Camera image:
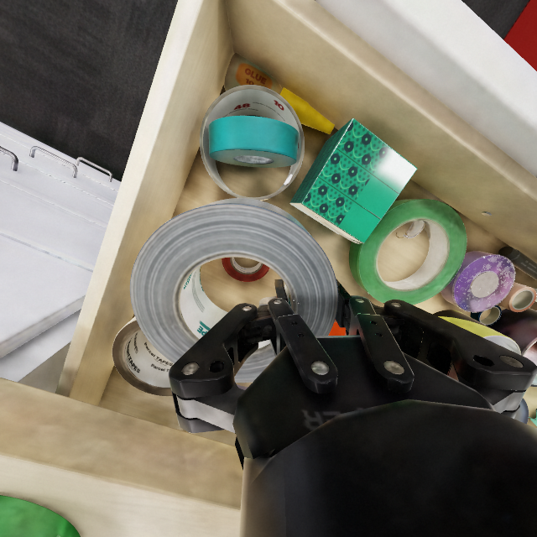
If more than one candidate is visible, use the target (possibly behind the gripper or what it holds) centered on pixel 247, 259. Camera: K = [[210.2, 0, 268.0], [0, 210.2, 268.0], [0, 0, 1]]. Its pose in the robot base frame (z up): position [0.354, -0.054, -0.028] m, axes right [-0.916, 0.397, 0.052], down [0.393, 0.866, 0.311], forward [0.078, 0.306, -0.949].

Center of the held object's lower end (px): (243, 279)
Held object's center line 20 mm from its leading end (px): (240, 290)
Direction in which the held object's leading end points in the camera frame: [-0.01, -0.38, 0.93]

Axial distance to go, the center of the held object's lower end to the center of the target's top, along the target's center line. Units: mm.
Can't tell exactly at this size: probably 33 to 57 mm. A closer look would help.
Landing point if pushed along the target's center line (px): (245, 266)

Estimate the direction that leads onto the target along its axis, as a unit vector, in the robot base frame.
[0.00, 0.00, -1.00]

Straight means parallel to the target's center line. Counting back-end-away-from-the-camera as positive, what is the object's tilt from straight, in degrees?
4 degrees

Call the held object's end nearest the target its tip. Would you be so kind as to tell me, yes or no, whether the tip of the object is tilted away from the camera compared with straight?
No

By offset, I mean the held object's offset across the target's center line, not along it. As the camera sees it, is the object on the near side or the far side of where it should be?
the far side

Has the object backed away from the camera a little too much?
Yes

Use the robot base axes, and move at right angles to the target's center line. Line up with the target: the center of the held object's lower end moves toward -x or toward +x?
-x

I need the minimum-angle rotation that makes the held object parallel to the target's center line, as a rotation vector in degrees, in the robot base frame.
[3, -4, 0]

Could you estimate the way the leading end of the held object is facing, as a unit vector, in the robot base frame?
[-0.07, -0.05, -1.00]
